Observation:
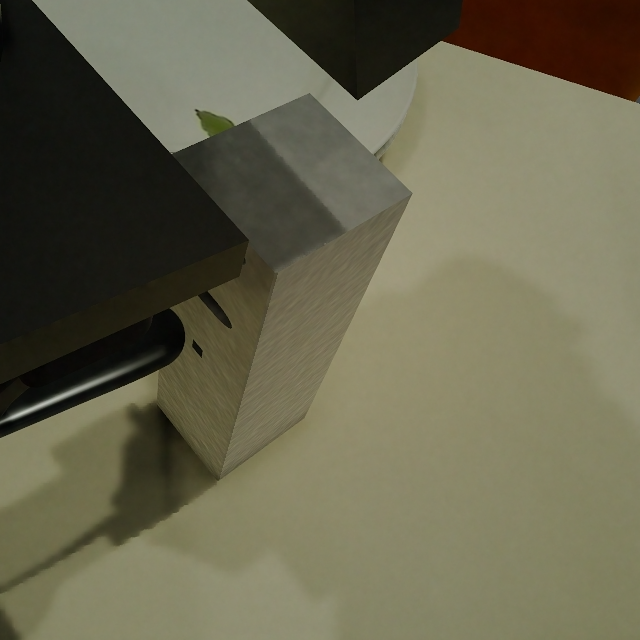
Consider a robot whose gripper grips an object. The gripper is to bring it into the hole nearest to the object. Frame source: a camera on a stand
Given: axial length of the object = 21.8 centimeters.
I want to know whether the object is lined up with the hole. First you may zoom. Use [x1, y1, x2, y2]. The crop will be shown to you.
[120, 260, 250, 390]
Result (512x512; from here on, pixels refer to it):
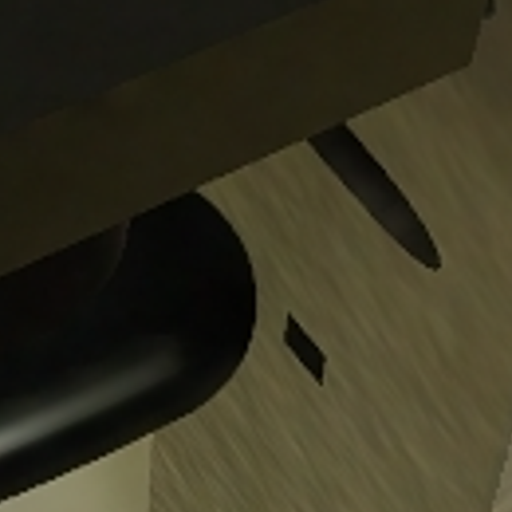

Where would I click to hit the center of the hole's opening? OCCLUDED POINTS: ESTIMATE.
[334, 142]

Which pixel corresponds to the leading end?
[229, 223]

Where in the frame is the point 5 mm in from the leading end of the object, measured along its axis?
[165, 255]

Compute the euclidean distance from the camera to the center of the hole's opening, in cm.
19.6 cm

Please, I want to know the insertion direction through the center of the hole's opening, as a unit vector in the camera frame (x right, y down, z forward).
[0.73, -0.48, 0.48]

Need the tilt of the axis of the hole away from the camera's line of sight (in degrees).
68°

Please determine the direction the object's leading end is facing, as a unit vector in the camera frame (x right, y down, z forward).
[0.72, -0.42, 0.55]

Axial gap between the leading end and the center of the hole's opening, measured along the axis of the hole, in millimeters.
9.9 mm

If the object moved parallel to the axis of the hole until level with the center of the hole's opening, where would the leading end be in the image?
[351, 153]

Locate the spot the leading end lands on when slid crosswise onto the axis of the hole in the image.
[212, 211]

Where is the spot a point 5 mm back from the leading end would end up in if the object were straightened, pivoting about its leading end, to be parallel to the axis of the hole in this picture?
[165, 260]

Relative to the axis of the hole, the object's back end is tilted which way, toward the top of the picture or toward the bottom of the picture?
up

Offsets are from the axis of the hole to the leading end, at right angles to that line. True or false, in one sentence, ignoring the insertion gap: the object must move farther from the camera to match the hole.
True, it must move farther from the camera.

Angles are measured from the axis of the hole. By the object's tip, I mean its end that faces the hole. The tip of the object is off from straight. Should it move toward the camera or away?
toward

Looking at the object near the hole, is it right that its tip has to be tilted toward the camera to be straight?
Yes
